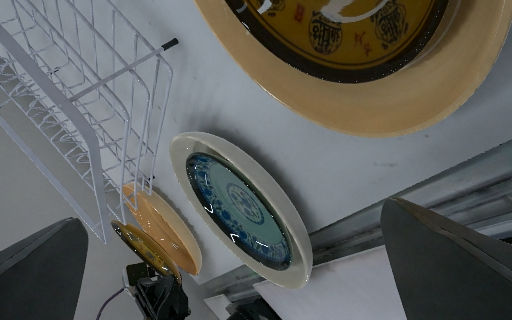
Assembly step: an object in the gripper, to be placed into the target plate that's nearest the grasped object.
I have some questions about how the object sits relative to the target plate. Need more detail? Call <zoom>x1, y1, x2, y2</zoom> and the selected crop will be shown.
<zoom>60, 120, 260, 320</zoom>
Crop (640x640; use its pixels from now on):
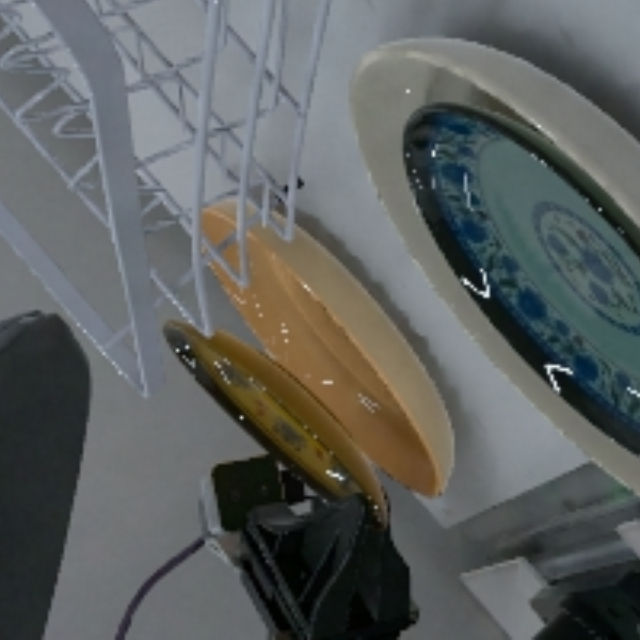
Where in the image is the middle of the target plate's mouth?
x=313, y=355
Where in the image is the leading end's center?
x=299, y=399
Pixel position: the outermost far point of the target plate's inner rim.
x=290, y=376
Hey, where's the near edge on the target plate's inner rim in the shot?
x=342, y=329
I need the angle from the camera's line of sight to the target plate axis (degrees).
79 degrees
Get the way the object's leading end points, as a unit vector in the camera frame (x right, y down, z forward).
[0.62, -0.67, 0.42]
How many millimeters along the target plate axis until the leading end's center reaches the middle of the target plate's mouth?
25 mm
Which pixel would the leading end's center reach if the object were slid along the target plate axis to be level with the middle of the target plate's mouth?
x=337, y=367
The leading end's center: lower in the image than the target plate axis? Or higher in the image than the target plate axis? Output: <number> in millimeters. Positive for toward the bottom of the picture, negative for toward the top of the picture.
+13
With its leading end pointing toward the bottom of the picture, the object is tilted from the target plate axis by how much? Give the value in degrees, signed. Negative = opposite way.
-7
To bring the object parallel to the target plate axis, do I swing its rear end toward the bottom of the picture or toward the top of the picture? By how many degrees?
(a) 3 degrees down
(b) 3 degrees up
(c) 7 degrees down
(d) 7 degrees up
d
